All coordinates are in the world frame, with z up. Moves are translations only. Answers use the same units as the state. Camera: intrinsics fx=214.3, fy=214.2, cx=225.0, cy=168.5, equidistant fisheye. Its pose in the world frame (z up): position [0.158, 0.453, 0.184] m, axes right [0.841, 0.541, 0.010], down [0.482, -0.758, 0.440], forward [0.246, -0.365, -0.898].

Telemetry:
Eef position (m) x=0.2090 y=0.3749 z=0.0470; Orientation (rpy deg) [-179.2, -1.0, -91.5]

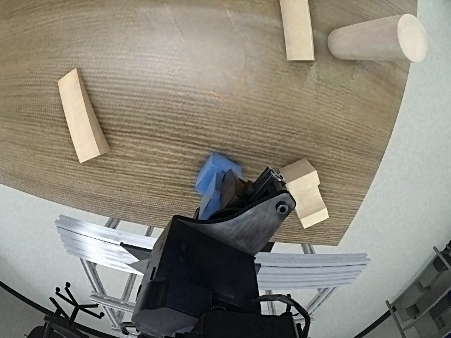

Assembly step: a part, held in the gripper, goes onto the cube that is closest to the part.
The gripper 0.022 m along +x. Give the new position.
x=0.2310 y=0.3749 z=0.0470
